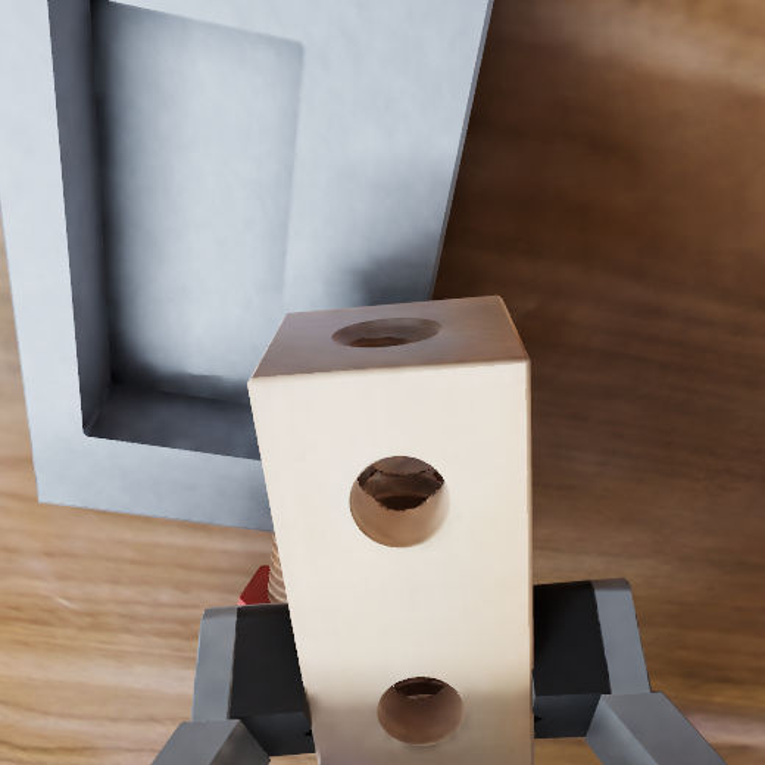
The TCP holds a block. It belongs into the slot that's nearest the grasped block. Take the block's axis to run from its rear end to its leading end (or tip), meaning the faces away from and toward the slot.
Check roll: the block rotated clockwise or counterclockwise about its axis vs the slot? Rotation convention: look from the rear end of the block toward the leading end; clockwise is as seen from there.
counterclockwise

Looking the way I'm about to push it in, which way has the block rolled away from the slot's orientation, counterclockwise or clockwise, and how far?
Counterclockwise, 15°.

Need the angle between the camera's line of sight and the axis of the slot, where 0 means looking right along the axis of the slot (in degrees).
24°

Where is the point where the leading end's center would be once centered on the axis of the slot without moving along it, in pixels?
(152, 316)

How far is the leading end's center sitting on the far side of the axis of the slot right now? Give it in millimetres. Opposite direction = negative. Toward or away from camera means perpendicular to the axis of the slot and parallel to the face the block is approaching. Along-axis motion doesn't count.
22.4

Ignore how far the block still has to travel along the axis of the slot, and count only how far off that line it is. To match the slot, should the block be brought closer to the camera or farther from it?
Closer

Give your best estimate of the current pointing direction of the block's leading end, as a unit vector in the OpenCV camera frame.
[0.00, -0.50, 0.87]

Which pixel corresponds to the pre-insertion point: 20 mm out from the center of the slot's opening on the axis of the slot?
(146, 328)

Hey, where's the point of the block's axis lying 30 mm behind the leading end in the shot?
(411, 615)

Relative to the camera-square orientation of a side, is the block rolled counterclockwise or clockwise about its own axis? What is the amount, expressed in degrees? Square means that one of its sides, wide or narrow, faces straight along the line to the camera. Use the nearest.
counterclockwise, 4°

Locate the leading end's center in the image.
(410, 506)

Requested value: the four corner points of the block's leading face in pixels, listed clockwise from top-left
(283, 312), (502, 293), (511, 660), (340, 672)

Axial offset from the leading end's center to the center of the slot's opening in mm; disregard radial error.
16.5 mm

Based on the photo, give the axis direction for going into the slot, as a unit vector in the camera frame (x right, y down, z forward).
[-0.03, -0.65, 0.76]

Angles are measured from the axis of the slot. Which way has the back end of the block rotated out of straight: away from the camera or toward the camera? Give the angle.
Toward the camera, 10°

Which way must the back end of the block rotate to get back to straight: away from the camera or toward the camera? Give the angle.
Away from the camera, 10°

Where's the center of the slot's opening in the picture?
(177, 268)

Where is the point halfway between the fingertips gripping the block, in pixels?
(416, 602)

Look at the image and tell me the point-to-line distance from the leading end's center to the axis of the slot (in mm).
45.1 mm
